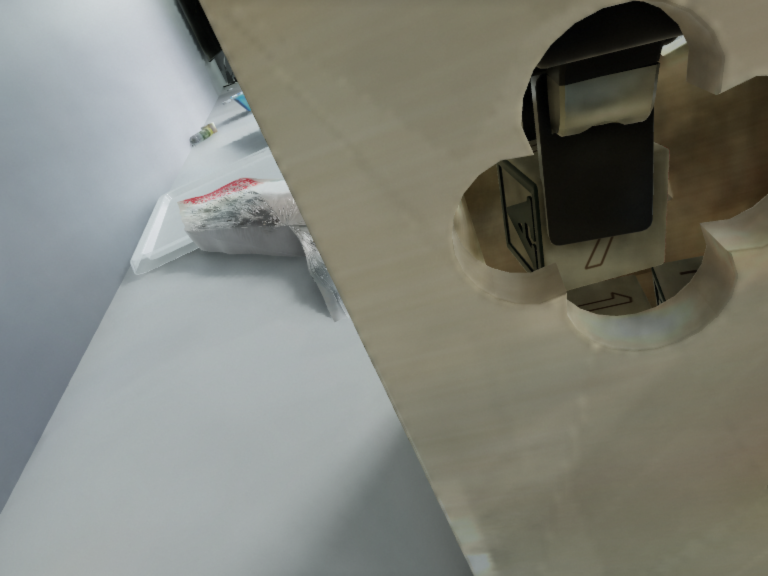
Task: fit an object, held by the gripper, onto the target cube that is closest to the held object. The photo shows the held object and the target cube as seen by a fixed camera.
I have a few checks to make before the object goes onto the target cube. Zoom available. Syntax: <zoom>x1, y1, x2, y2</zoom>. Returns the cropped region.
<zoom>478, 110, 768, 400</zoom>
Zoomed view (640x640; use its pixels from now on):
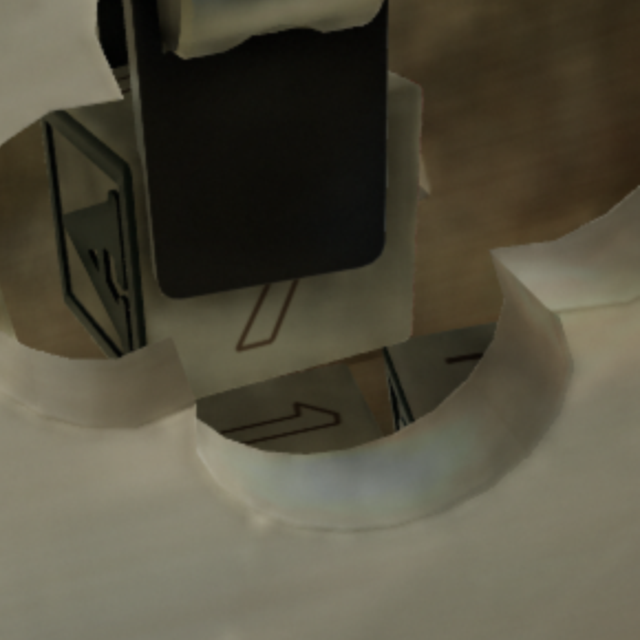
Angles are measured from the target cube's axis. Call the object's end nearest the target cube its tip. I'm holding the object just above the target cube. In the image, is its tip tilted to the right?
No
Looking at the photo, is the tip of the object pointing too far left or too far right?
It's pointing too far left.
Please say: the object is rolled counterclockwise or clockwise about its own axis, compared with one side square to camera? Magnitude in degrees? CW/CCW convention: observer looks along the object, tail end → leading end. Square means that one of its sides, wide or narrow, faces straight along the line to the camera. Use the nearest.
Counterclockwise, 24°
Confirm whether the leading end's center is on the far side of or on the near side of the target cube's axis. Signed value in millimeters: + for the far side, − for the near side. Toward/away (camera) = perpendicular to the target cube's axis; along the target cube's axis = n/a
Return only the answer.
0.2
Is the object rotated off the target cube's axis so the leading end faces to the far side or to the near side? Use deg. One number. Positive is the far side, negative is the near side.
1
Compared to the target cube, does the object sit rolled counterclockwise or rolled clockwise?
Counterclockwise
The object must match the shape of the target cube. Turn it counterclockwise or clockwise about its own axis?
Clockwise
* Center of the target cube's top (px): (252, 443)
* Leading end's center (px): (223, 321)
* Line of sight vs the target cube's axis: 55°
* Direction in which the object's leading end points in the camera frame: [0.23, 0.83, 0.51]
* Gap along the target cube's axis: 18.6 mm
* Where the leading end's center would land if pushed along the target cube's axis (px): (250, 443)
